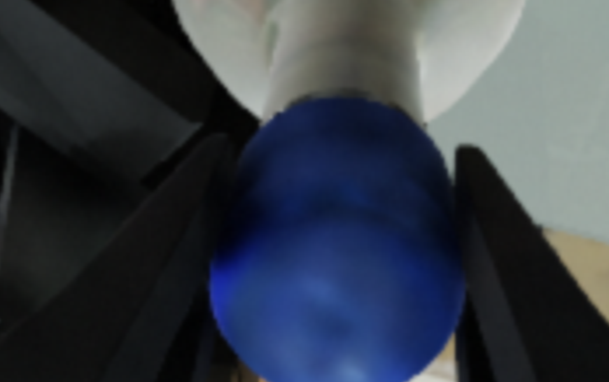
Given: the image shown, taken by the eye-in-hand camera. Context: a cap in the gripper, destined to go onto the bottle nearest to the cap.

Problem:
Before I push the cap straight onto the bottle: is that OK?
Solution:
No. Swing the cap's tail end 6° away from the viewer, pivoting on its leading end. Shift the cap 2 mm away from the viewer. Then push it straight on.
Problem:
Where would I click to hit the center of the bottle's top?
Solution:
x=341, y=162
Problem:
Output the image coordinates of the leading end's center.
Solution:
x=342, y=197
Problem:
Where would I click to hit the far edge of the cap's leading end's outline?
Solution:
x=338, y=294
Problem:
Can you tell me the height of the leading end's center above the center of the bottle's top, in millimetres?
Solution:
8
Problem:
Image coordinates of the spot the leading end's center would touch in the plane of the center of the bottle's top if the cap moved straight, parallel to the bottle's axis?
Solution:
x=344, y=149
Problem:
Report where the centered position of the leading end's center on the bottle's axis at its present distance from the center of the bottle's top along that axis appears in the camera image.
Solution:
x=339, y=211
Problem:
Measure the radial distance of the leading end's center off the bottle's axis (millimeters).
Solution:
2
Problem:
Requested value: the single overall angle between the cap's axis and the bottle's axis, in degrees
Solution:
6
